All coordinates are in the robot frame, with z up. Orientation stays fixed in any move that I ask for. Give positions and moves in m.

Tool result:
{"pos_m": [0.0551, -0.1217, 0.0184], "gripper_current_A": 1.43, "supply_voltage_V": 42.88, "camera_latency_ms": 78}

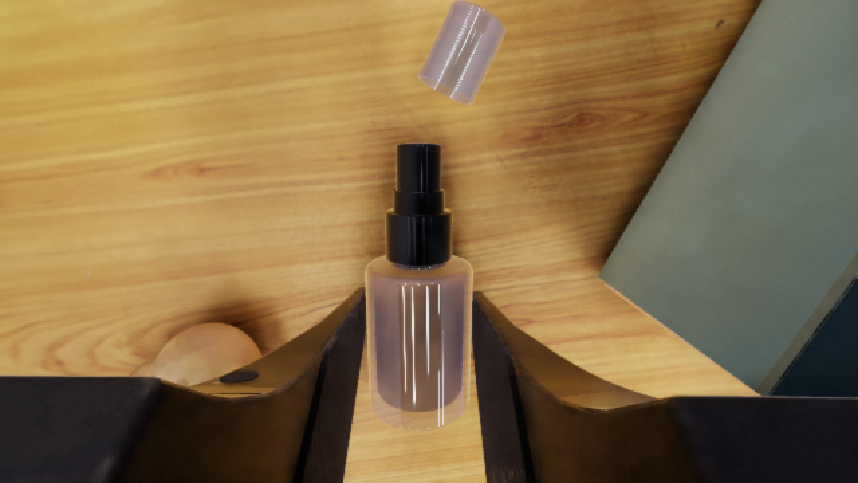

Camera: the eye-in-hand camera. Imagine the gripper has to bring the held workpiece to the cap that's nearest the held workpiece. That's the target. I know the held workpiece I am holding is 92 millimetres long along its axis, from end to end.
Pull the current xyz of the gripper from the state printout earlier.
[0.0551, -0.1217, 0.0184]

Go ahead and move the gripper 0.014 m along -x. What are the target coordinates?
[0.0411, -0.1217, 0.0184]
